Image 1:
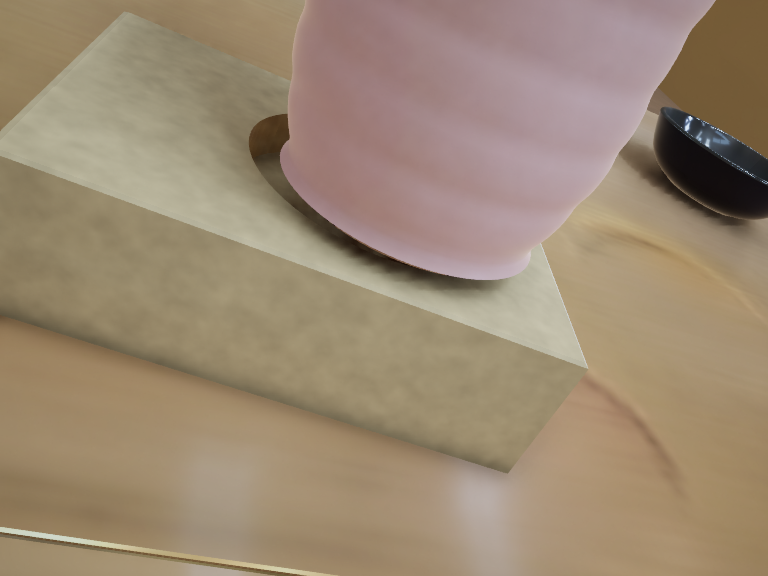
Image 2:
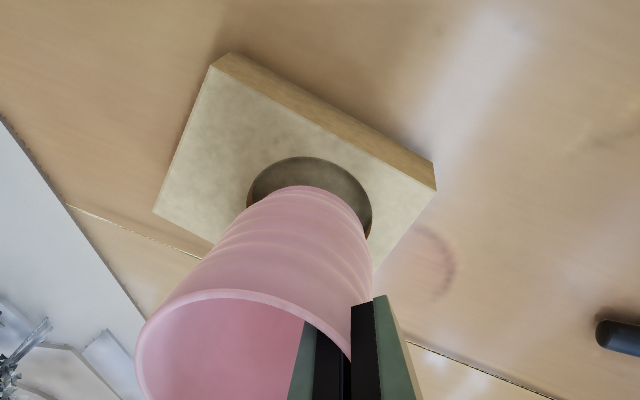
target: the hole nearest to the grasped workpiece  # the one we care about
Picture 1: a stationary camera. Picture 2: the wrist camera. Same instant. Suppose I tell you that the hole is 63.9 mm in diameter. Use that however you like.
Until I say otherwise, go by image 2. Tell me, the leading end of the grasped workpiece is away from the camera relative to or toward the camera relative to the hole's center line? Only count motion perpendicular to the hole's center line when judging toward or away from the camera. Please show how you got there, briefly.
Image 2: leading end at (306, 237), hole at (308, 215)
Image 1: leading end at (405, 205), hole at (379, 186)
Let g be the gap along the axis, d the offset away from image 2's camera, and s the offset to the right in image 2
s ≈ 2.8 mm
In image 2 it looks 11.1 mm out along the axis: 0.53 g + 0.85 d - 0.01 s = 11.1
In image 1 it looks -1.2 mm out along the axis: 0.92 g - 0.36 d + 0.16 s = -1.2
Solving: g = 2.7 mm, d = 11.4 mm
Answer: Away
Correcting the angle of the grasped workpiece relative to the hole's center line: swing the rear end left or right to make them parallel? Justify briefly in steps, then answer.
Leading end at (306, 237)
50 mm back along its center line: (283, 298)
If it were straight, that would be at (285, 303)
The difference has a component of 3.9 px left
At about 2.41 px/mm, that's 3.9 / 2.41 = 1.6 mm
Its rear end leans asin(1.6 / 50) = 2° that way, so its leading end points right
Answer: Right
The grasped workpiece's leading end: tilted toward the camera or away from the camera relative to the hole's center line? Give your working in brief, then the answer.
If it were straight, the grasped workpiece would be seen about 35° from end-on
It's seen about 32° from end-on
Its rear end leans 35 - 32 = 3° toward the camera, so its leading end points away from the camera
Answer: Away
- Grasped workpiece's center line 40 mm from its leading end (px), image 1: (484, 34)
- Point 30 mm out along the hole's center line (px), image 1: (436, 70)
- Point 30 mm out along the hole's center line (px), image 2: (296, 249)
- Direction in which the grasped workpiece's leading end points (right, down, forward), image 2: [0.17, -0.43, 0.89]
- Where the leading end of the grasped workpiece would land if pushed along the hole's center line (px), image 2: (307, 235)
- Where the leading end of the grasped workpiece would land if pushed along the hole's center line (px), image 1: (400, 215)
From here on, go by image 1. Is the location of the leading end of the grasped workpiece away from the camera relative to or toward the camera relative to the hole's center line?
Toward
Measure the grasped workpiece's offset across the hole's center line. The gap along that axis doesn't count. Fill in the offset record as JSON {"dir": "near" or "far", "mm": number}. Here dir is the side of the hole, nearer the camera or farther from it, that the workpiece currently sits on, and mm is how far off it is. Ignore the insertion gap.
{"dir": "near", "mm": 9.1}
